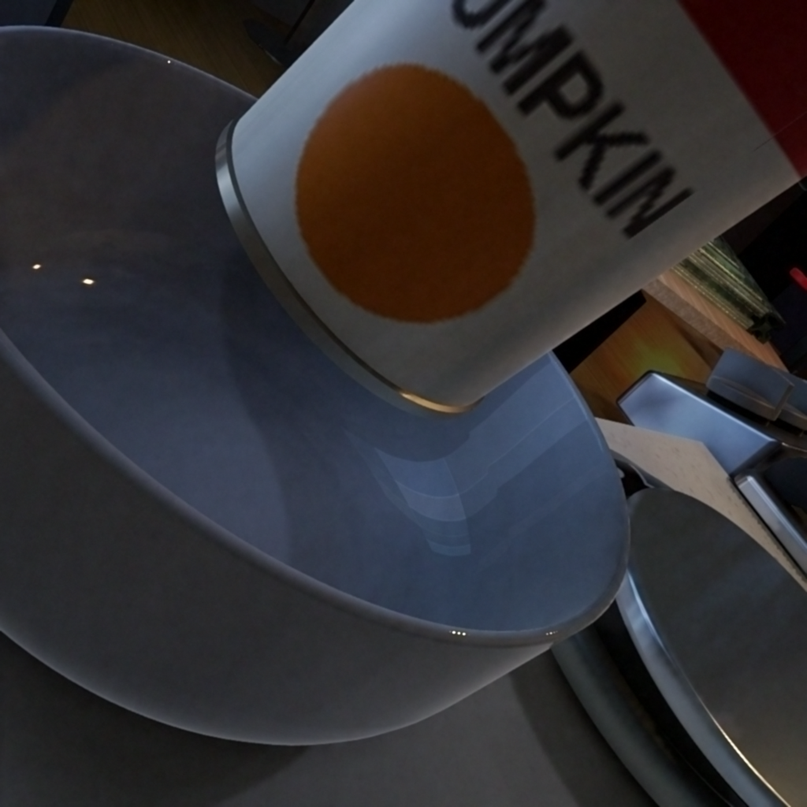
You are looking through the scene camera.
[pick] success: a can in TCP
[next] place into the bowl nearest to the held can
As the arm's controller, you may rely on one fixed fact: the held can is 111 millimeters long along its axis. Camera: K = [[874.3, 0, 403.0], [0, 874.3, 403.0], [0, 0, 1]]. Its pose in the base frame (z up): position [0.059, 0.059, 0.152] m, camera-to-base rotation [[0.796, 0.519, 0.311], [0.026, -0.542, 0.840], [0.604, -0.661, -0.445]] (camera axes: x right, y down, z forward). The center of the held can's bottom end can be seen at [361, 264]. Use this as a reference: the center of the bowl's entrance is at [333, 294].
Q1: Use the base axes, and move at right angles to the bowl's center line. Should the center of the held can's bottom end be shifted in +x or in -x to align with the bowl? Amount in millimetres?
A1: 0.7 mm +x
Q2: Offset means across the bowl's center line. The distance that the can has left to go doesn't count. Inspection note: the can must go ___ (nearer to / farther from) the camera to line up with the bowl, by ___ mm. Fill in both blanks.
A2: Farther from, 7.4 mm
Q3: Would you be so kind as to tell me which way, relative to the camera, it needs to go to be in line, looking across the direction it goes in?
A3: Away from the camera
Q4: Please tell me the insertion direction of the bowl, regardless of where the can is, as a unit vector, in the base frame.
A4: [0.00, 0.00, -1.00]
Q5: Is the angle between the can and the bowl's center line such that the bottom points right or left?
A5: left
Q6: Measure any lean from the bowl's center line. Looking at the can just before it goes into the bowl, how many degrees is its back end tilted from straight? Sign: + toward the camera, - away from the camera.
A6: +2°
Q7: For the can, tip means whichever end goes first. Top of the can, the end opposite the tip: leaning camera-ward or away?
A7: Camera-ward
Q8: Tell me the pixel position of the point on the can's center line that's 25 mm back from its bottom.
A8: [451, 189]
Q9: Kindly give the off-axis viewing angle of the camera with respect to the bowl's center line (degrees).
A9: 66
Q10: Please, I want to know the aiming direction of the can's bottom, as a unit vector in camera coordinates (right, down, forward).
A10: [-0.73, 0.52, 0.45]
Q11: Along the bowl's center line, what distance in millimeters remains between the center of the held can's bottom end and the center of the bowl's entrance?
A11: 12.7 mm
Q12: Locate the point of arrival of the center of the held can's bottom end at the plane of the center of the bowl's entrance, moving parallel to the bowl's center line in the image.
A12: [327, 307]
